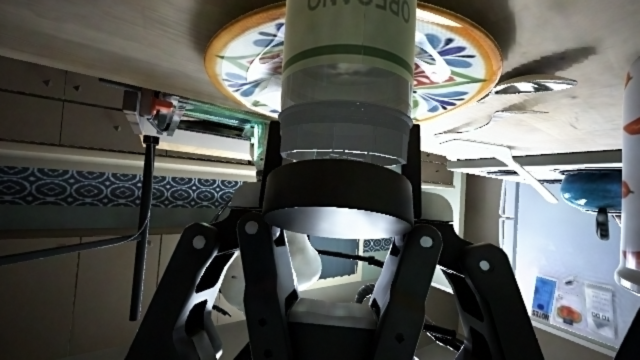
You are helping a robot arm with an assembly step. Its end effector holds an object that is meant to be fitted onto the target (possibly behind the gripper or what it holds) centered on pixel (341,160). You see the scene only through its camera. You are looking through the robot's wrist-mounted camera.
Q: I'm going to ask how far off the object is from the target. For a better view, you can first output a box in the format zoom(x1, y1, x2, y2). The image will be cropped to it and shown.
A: zoom(260, 60, 490, 290)
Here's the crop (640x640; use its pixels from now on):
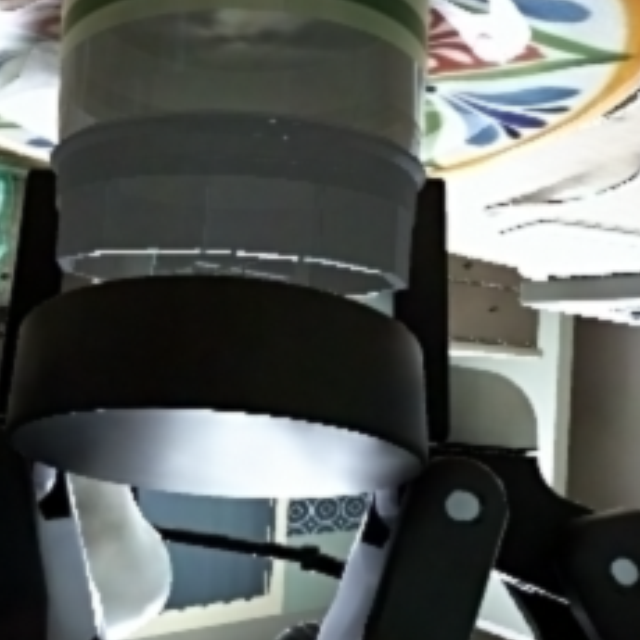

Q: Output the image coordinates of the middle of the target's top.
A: [227, 279]

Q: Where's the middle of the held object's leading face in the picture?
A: [216, 359]

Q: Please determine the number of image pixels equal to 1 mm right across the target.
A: 7.7

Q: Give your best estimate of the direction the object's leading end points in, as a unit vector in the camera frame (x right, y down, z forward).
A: [0.09, -0.92, 0.37]

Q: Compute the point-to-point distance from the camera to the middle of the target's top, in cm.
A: 9.2 cm

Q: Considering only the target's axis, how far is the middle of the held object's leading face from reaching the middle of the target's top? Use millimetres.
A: 10.5 mm

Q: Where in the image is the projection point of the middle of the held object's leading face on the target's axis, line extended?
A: [222, 359]

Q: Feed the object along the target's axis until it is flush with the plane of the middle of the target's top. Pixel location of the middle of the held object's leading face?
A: [221, 279]

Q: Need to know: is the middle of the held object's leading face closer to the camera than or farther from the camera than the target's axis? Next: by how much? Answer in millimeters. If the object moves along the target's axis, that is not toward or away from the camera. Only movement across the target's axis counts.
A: Can't tell exactly from this view: probably between 8.0 mm closer and 5.0 mm farther. A closer look or another angle would help.

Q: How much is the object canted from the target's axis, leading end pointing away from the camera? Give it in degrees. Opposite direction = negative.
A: 20

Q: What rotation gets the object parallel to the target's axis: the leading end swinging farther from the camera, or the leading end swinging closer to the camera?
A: Closer
